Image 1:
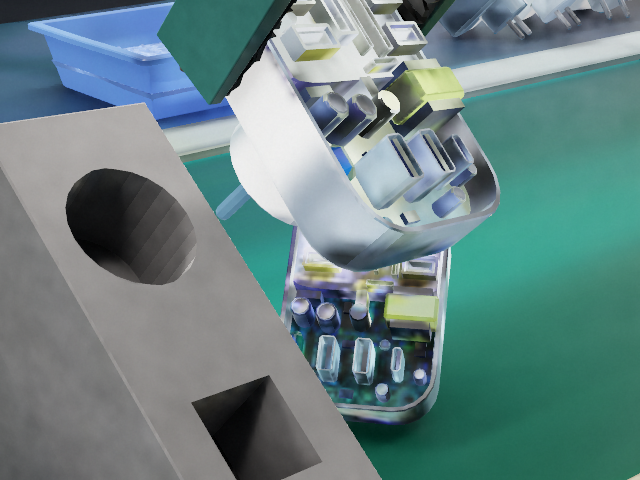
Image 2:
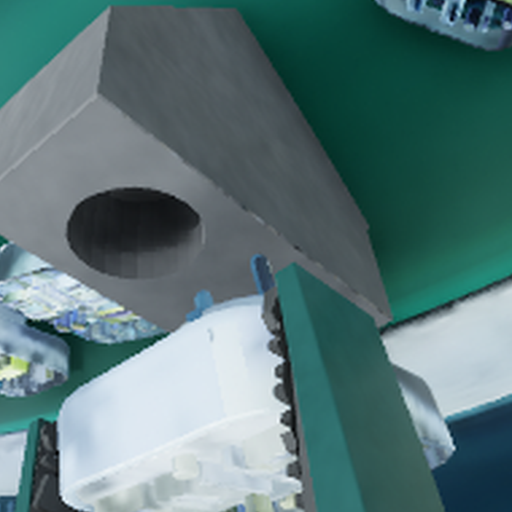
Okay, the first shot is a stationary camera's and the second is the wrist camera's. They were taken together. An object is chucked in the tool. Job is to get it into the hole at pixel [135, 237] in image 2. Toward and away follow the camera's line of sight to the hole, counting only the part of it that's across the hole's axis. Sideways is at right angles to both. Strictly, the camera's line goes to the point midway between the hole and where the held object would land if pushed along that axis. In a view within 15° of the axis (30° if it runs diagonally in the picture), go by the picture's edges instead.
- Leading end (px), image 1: (244, 211)
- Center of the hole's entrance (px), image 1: (132, 225)
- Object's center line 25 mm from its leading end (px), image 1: (295, 161)
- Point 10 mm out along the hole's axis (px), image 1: (147, 204)
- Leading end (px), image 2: (229, 274)
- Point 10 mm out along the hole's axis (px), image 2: (134, 264)
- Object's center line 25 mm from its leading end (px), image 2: (248, 356)
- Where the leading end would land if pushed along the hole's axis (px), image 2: (224, 223)
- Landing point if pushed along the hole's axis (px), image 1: (214, 249)

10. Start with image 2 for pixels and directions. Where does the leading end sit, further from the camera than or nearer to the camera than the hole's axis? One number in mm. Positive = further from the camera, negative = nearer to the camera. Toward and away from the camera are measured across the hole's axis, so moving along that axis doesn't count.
-4.8

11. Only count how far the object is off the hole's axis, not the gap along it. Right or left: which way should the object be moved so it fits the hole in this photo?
left

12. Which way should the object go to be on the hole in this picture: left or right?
left

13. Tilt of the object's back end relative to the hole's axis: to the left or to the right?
Right

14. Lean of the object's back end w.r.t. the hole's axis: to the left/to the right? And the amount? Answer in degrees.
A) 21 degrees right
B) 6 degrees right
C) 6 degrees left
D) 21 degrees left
B

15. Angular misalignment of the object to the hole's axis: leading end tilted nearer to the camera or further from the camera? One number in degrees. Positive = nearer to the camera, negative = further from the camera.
+1

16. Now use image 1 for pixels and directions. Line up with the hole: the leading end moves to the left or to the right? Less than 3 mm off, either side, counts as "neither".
Left
